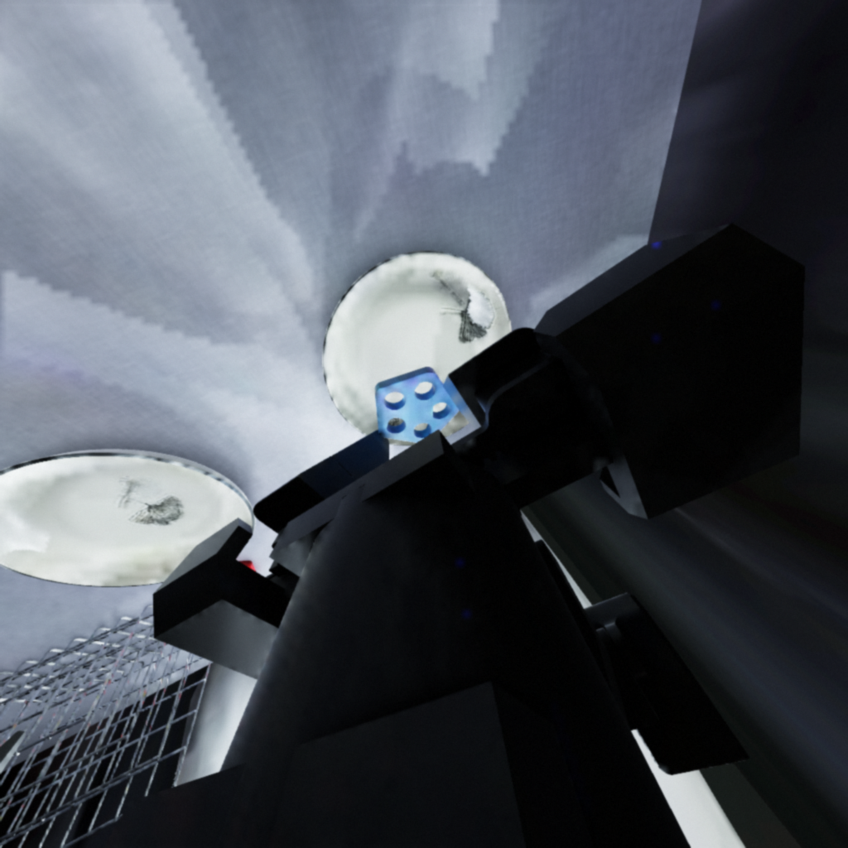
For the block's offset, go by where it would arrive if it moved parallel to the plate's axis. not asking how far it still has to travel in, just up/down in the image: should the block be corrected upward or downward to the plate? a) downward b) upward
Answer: a

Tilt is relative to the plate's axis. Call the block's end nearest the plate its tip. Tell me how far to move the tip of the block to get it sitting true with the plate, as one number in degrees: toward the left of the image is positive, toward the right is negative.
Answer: 8°

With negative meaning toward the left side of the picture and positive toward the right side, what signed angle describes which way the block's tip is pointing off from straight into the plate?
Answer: +8°

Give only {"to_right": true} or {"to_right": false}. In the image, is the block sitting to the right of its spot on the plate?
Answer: {"to_right": false}
